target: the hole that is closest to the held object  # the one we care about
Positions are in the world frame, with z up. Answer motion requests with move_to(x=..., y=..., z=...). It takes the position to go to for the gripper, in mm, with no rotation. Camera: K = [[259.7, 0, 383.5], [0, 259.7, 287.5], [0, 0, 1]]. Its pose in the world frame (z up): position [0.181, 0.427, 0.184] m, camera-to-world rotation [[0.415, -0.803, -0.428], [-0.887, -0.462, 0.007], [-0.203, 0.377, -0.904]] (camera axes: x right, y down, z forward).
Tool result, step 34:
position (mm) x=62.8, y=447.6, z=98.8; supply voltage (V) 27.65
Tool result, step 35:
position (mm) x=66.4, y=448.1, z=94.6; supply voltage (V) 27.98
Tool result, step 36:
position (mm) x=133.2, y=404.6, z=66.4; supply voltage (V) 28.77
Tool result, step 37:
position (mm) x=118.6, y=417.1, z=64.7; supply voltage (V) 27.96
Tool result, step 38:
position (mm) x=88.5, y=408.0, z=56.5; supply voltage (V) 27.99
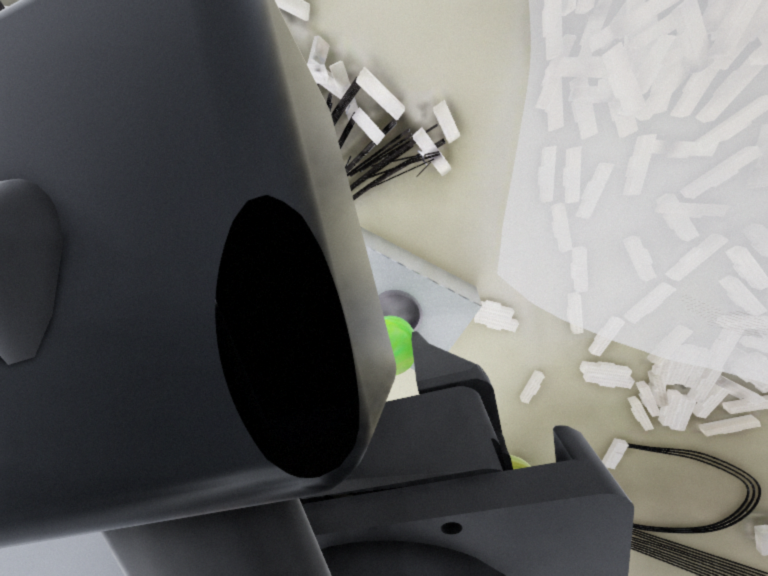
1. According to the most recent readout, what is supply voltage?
27.99 V

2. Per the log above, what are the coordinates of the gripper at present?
x=88.5, y=408.0, z=56.5
